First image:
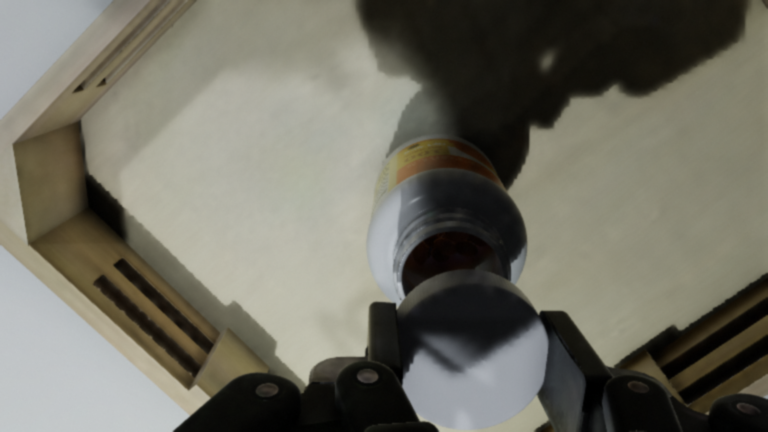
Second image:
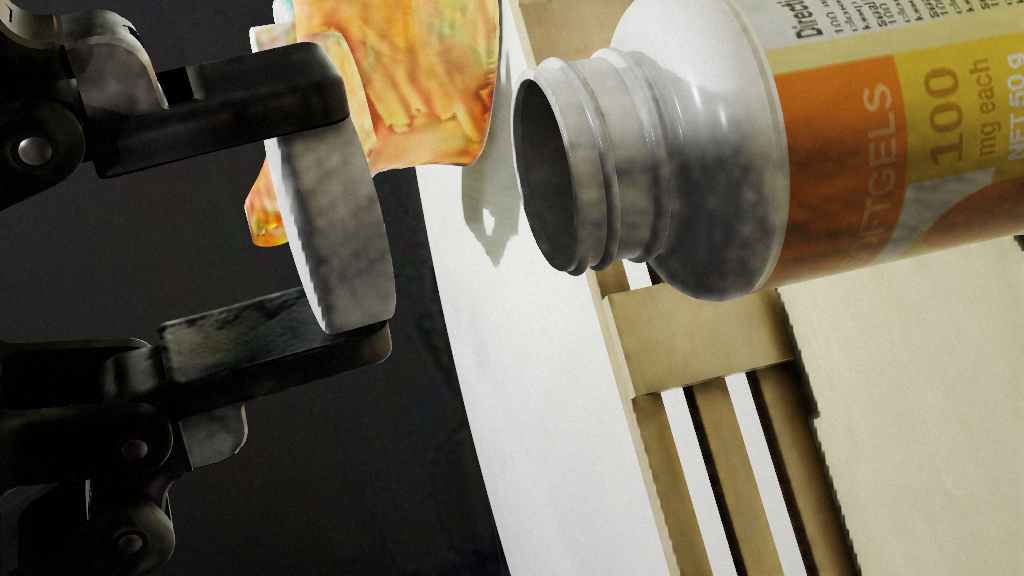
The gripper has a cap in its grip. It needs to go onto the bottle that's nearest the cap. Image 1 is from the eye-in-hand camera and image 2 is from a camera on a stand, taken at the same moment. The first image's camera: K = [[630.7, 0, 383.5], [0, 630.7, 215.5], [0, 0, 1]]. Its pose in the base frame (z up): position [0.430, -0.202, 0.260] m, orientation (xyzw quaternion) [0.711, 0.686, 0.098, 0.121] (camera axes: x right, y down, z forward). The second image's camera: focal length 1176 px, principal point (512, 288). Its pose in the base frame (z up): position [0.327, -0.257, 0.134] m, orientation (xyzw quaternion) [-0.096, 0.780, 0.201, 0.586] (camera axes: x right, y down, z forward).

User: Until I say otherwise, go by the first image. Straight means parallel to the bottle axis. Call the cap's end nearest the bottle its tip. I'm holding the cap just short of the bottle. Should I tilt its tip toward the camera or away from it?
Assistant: Toward the camera.
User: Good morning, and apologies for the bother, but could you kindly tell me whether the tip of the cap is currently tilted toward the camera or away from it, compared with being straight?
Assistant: Away
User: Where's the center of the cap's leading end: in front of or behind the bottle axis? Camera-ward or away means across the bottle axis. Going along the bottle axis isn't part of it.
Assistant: behind
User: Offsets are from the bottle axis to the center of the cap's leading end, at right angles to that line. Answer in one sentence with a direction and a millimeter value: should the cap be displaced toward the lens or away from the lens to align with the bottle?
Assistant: It should be displaced 4 mm toward the lens.
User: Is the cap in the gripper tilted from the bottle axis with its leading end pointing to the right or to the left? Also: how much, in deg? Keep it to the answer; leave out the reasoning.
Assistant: left, 3°
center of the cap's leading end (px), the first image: (464, 340)
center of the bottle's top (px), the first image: (452, 279)
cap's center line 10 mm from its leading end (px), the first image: (470, 358)
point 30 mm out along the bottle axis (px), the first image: (461, 324)
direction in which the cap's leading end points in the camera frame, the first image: [-0.02, -0.25, 0.97]
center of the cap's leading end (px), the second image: (357, 201)
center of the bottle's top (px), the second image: (541, 171)
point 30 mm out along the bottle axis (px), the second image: (369, 204)
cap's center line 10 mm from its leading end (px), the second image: (299, 217)
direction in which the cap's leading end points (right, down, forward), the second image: [0.93, -0.27, 0.26]
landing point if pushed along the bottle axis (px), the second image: (533, 168)
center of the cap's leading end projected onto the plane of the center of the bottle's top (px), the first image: (454, 291)
